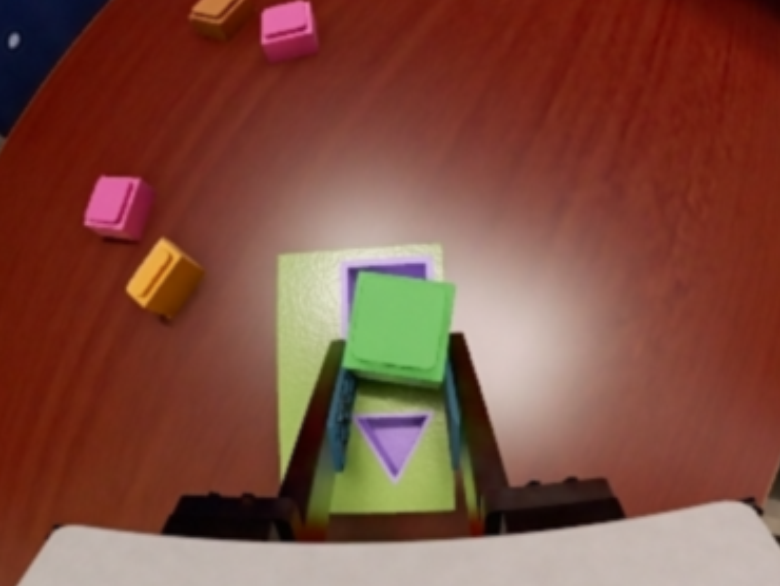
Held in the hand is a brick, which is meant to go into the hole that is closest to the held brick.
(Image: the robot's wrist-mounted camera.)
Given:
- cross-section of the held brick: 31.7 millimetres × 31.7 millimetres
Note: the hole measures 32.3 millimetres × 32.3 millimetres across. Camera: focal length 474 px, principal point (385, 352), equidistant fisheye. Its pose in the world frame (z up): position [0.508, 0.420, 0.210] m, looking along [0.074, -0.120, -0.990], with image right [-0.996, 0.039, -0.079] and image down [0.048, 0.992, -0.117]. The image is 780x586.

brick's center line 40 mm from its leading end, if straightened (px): (399, 325)
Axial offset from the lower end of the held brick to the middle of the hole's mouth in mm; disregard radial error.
Can't tell exactly when looking along the axis: probably 0 to 18 mm. A look from the side would help.
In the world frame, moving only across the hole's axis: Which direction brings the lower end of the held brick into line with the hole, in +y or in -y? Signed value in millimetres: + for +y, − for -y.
-17
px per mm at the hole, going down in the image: 2.4
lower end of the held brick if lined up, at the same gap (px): (387, 302)
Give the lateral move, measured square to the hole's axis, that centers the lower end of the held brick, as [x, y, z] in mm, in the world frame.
[6.0, -16.8, 0.0]
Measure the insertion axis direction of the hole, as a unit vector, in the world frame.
[0.00, 0.00, -1.00]
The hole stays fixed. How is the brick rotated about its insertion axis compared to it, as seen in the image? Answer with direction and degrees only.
clockwise 11 degrees
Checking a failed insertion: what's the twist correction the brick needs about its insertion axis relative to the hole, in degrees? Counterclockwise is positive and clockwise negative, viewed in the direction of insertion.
11°
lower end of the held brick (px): (404, 343)
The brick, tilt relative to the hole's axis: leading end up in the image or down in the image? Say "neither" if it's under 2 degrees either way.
neither
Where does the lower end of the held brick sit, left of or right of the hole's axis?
right
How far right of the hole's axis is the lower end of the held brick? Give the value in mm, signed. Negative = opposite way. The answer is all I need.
7
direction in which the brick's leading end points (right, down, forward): [0.08, 0.13, 0.99]
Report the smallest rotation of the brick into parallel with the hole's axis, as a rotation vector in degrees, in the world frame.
[-1, 0, 0]
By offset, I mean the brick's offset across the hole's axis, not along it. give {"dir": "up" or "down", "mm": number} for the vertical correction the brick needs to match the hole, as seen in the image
{"dir": "up", "mm": 17}
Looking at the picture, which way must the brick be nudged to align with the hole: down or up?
Up
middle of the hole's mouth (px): (387, 303)
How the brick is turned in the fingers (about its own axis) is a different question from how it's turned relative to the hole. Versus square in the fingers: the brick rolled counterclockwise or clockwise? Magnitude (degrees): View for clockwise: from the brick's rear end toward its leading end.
clockwise, 12 degrees
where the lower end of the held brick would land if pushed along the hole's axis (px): (404, 343)
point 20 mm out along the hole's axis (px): (383, 291)
